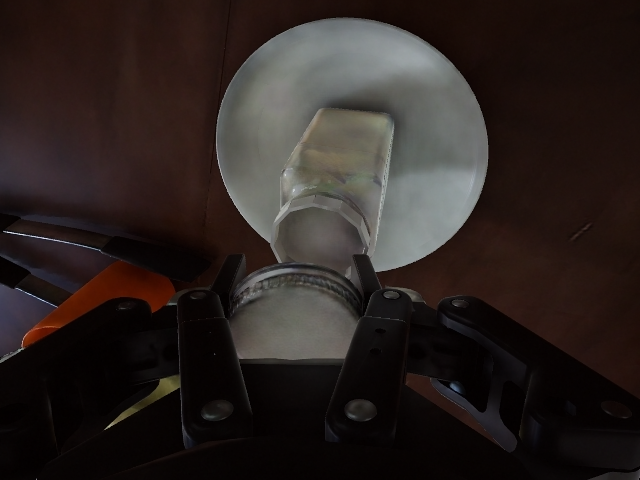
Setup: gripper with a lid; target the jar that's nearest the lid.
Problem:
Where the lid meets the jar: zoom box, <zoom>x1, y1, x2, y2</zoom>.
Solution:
<zoom>120, 140, 400, 420</zoom>
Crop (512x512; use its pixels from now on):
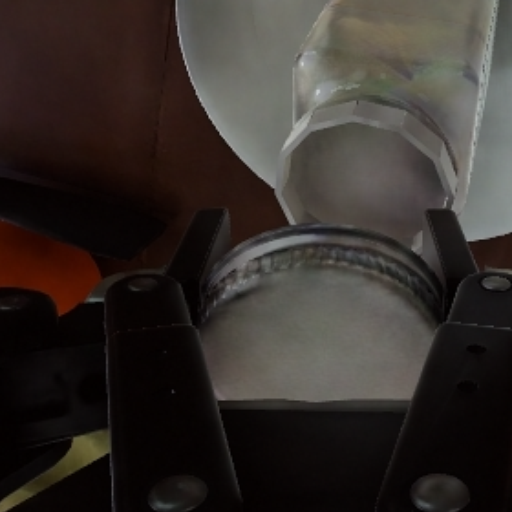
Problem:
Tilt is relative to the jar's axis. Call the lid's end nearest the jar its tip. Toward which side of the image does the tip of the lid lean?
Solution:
Left
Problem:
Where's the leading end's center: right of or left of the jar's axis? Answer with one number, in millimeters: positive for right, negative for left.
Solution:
0.6
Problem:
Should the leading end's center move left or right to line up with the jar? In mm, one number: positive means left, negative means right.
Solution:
0.6
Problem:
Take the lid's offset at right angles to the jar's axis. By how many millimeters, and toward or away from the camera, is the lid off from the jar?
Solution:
1.5 mm away from the camera.
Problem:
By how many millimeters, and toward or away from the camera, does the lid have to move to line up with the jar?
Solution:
1.5 mm toward the camera.
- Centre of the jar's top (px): (362, 195)
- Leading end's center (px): (323, 319)
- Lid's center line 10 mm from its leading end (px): (321, 361)
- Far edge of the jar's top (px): (340, 260)
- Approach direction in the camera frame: [0.19, -0.56, 0.81]
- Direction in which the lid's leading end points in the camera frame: [0.00, -0.57, 0.82]
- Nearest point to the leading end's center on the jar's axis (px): (322, 313)
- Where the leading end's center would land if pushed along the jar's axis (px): (363, 201)
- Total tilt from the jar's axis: 11°
